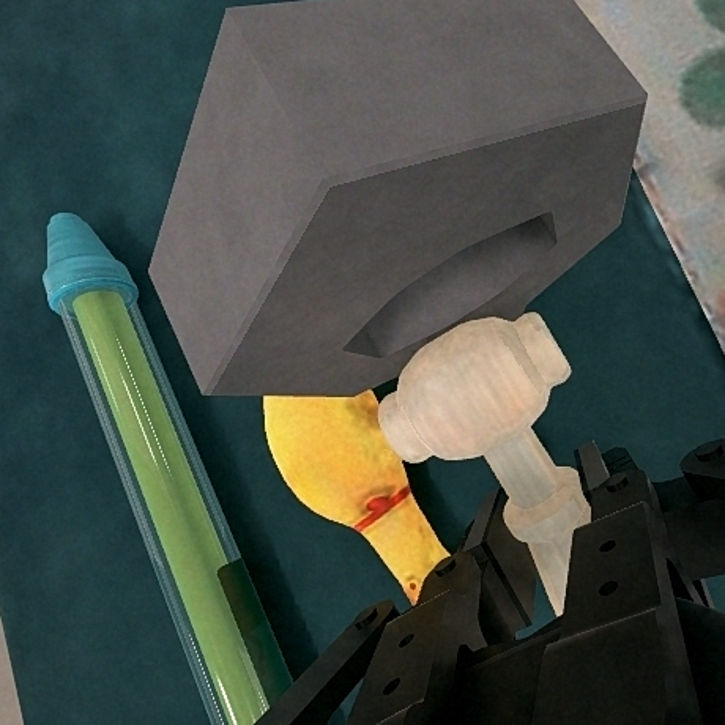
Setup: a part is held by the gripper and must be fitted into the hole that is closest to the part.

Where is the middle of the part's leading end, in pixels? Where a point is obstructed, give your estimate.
(441, 335)

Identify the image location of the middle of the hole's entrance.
(456, 293)

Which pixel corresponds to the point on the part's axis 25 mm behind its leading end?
(493, 418)

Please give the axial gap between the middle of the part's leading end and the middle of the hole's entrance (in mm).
2.9

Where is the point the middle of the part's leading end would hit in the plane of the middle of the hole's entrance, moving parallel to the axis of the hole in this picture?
(435, 325)

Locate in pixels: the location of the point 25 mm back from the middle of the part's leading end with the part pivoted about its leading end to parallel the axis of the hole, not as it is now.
(492, 424)

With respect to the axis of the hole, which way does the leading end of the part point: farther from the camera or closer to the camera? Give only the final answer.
Closer

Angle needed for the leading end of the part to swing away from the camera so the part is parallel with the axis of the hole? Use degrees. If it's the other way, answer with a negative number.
+21

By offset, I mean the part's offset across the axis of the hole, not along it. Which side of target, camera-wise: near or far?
Far.

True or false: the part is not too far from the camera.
False
